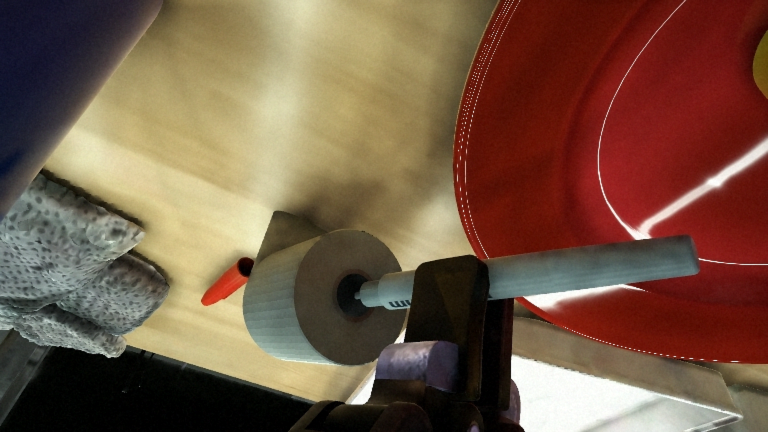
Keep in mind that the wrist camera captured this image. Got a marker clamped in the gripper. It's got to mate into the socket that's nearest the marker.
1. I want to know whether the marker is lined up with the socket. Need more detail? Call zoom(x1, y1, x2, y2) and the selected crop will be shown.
zoom(270, 220, 420, 370)
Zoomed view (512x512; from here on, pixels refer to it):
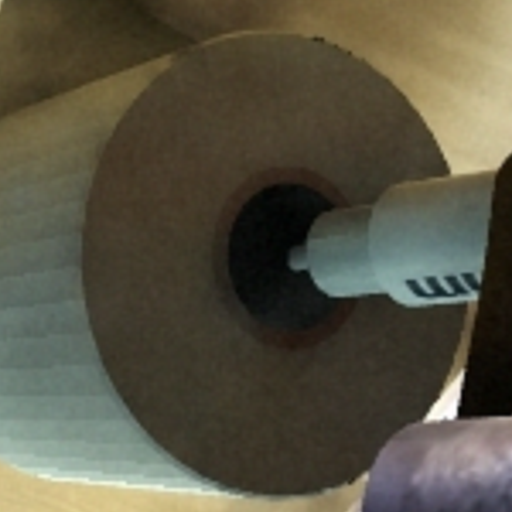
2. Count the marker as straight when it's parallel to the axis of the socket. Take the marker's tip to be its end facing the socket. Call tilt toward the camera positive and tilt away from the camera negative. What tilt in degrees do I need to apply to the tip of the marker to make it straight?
-13°
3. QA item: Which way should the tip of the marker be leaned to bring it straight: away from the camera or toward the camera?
The tip should be leaned 13° away from the camera.
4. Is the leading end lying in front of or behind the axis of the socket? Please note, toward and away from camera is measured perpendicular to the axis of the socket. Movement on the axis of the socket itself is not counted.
In front
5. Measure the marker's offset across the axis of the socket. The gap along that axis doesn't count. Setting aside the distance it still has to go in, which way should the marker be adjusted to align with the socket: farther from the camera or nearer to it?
Farther
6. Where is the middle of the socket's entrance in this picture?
(291, 256)
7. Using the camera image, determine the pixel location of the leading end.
(290, 259)
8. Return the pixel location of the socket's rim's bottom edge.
(300, 331)
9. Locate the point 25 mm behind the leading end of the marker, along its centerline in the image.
(475, 236)
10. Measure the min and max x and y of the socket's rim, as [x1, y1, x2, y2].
[227, 182, 352, 331]
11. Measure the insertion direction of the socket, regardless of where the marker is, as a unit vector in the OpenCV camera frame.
[-0.59, 0.21, 0.78]
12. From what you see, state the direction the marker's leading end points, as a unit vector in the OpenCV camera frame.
[-0.75, 0.20, 0.63]
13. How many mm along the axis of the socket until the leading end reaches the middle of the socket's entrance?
1.2 mm
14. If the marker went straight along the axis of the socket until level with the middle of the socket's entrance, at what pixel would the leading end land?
(283, 260)
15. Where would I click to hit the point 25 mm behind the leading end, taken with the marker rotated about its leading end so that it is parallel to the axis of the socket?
(434, 239)
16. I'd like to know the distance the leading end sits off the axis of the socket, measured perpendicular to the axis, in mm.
1.0 mm
